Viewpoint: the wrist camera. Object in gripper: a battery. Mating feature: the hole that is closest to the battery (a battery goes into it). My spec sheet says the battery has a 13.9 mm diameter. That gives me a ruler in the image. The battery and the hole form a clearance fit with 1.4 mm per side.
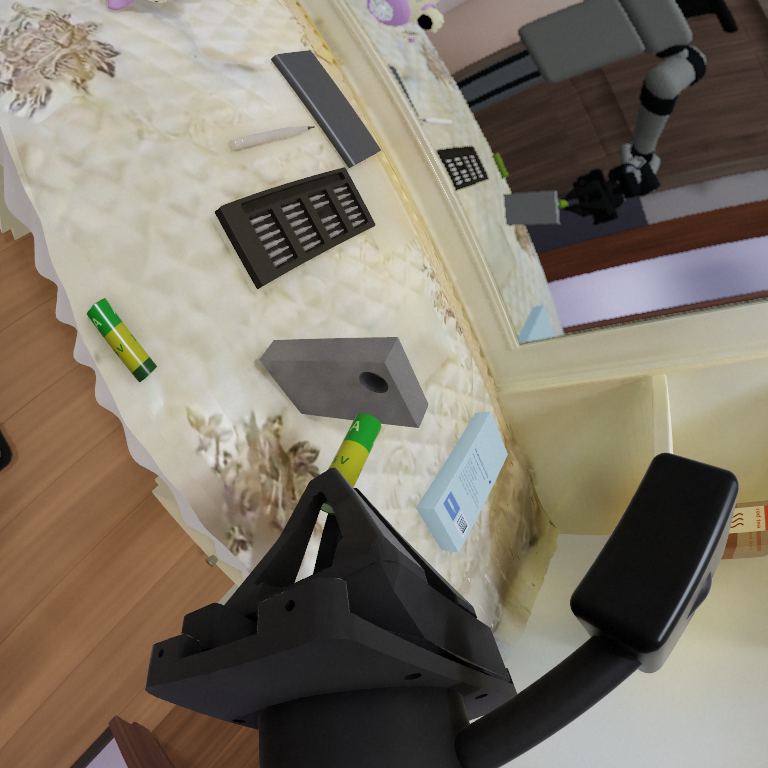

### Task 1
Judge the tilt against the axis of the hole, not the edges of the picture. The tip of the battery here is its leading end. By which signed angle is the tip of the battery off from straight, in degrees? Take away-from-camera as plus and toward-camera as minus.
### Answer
+6°
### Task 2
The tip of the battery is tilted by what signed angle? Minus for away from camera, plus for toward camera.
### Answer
-6°
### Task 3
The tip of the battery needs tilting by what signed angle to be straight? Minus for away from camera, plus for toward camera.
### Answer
+6°
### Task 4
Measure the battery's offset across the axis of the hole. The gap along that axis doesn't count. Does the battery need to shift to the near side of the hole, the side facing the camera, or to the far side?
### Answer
far
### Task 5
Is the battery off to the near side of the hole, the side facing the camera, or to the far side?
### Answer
near
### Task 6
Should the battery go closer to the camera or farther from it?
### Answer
Farther
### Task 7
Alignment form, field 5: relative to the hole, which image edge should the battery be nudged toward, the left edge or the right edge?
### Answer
Left edge
